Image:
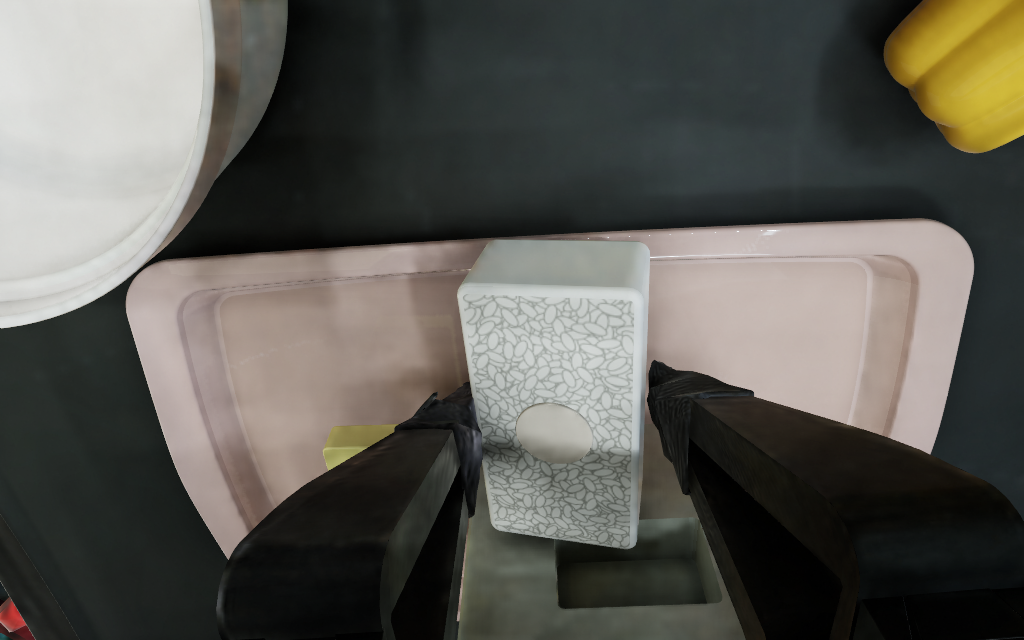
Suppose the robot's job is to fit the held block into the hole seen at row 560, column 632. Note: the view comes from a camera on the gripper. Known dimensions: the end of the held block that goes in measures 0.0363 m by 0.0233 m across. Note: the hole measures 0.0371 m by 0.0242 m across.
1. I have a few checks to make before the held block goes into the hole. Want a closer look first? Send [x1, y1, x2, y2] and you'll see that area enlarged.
[350, 140, 850, 640]
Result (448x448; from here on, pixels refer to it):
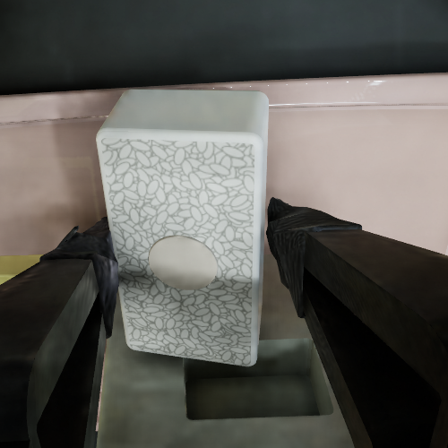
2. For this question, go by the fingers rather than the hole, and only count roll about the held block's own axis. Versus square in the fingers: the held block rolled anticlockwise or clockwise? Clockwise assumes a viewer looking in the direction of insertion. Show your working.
Across its leading end, its midline runs from [138, 321] to [258, 336]
Square in the fingers, that would run from [136, 333] to [257, 323]
So it's rolled about 15° clockwise
Answer: clockwise
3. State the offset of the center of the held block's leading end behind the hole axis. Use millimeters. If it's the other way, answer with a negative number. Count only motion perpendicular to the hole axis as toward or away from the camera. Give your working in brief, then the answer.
Leading end at [196, 328], hole at [252, 376]
Gap along the axis ≈ 2.9 mm
Pushed straight in, it lands at [197, 335]
Its miss has a component of 39.8 px away from the viewer
Scale that way ≈ 2.91 px/mm
Offset = 39.8 / 2.91 = 13.7 mm
Answer: 13.7
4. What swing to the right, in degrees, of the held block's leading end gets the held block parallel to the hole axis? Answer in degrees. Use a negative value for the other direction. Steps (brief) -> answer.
Leading end at [196, 328]
50 mm back along its center line: [187, 186]
If it were straight, that would be at [188, 186]
The difference has a component of 0.8 px to the left
At about 4.1 px/mm, that's 0.8 / 4.1 = 0.2 mm
Its back end leans asin(0.2 / 50) = 0° that way
Answer: 0
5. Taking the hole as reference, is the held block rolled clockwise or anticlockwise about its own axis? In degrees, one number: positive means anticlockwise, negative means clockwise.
-13
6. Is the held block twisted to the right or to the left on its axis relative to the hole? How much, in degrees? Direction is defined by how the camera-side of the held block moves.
13° left
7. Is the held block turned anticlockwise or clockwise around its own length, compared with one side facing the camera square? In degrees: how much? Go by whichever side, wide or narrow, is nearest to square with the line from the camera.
12° clockwise
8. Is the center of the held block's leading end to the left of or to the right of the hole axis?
left
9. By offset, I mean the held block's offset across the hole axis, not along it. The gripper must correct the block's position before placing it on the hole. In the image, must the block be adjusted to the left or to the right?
To the right
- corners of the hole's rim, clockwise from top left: [182, 343], [312, 337], [335, 414], [185, 420]
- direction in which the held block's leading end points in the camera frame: [0.09, 0.85, 0.51]
